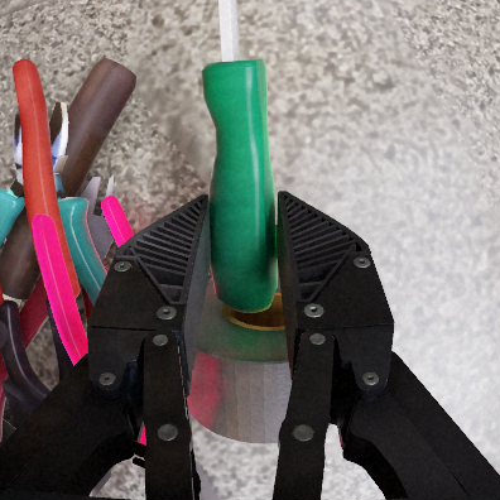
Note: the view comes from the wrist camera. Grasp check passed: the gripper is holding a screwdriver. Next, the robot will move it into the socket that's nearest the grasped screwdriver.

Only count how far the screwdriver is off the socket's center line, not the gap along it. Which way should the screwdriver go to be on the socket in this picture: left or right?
right
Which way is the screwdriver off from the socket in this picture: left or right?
left
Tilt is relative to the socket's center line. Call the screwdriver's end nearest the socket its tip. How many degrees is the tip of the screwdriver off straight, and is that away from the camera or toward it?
4°, away from the camera
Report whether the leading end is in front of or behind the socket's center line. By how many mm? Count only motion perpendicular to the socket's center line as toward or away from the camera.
Behind, 0.2 mm
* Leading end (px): (249, 305)
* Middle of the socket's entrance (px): (266, 309)
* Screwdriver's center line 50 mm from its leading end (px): (242, 186)
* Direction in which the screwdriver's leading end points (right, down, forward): [0.07, 0.97, 0.22]
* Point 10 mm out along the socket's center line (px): (265, 287)
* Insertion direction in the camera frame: [0.06, 0.99, 0.16]
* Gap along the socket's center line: 2.1 mm
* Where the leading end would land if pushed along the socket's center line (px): (249, 310)
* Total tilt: 4 degrees
